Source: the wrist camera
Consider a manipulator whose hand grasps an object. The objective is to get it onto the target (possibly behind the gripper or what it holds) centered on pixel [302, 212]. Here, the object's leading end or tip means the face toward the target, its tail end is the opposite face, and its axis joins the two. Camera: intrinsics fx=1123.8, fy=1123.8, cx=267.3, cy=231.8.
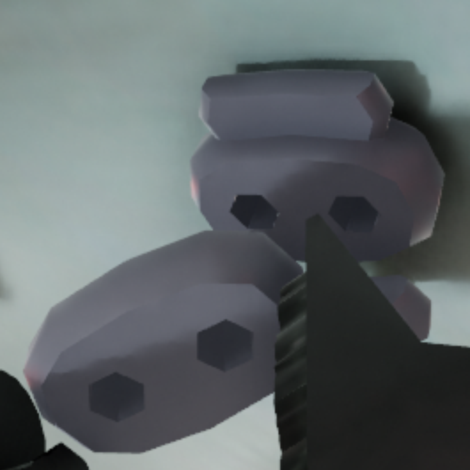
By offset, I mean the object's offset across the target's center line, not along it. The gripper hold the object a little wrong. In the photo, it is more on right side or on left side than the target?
Left side
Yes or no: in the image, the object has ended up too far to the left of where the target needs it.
Yes
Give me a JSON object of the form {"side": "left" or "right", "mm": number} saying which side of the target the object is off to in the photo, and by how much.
{"side": "left", "mm": 6.5}
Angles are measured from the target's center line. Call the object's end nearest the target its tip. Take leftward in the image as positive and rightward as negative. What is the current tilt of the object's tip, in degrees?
13.9°
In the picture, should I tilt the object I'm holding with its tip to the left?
No
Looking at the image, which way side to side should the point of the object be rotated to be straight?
Right
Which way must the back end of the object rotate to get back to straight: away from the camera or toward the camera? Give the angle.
Away from the camera, 21.2°
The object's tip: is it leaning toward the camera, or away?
away
